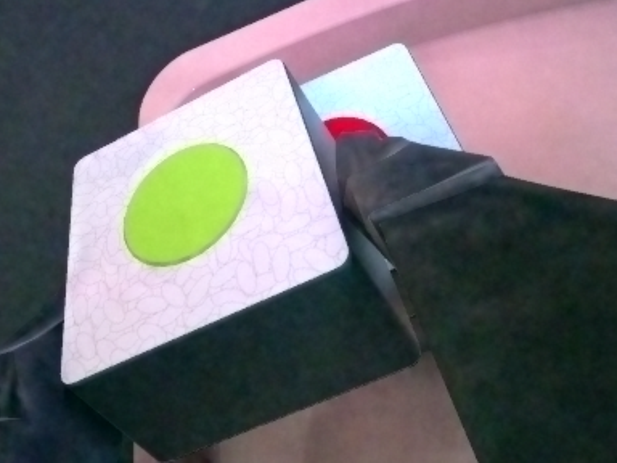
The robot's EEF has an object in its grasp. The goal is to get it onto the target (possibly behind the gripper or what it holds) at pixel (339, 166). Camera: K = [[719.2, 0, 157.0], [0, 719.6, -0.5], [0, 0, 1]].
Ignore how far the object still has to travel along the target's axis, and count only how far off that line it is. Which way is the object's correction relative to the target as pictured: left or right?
Right
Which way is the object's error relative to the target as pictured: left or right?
Left
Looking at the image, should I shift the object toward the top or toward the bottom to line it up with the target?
Shift it toward the top of the image.
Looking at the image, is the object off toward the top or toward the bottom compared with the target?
It's off toward the bottom of the image.
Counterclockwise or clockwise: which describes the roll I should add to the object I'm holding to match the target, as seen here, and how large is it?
Clockwise, 2°.
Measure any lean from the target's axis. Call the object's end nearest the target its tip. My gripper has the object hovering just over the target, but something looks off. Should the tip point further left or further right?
Further left.
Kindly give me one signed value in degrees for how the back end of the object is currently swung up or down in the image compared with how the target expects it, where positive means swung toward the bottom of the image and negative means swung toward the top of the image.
-14°
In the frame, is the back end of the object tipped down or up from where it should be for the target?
up
